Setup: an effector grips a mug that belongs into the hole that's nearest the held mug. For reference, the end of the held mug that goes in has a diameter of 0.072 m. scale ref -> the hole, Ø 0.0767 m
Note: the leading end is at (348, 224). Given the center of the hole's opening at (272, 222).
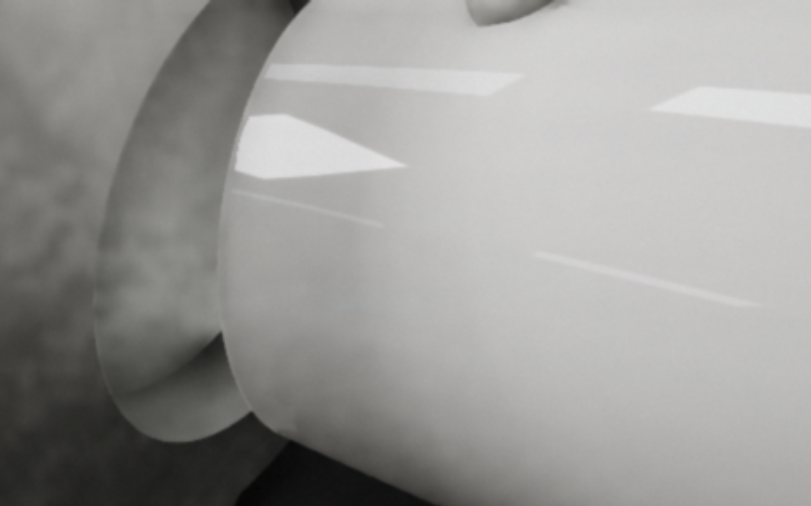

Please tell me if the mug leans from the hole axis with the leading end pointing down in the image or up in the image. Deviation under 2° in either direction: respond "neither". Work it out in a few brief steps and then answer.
Leading end at (348, 224)
50 mm back along its center line: (718, 278)
If it were straight, that would be at (691, 349)
The difference has a component of 74.3 px up in the image
At about 8.43 px/mm, that's 74.3 / 8.43 = 8.8 mm
Its tail end leans asin(8.8 / 50) = 10° that way, so its leading end points down in the image
Final answer: down

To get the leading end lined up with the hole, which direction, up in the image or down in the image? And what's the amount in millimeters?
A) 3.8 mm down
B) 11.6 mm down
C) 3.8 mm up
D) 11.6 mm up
A

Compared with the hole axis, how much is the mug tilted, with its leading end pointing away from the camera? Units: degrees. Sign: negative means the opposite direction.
4

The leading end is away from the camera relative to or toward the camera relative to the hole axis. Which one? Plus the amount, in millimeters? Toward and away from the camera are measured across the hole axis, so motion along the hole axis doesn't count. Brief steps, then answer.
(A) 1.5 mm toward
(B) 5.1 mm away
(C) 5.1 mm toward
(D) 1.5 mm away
Leading end at (348, 224), hole at (272, 222)
Gap along the axis ≈ 10.0 mm
Pushed straight in, it lands at (294, 205)
Its miss has a component of 15.1 px away from the camera
Scale that way ≈ 2.98 px/mm
Offset = 15.1 / 2.98 = 5.1 mm
Final answer: B

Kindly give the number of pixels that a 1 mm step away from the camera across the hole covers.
3.1

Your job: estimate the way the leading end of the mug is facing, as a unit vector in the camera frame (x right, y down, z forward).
[-0.82, -0.22, 0.53]

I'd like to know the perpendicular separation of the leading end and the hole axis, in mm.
6.3 mm
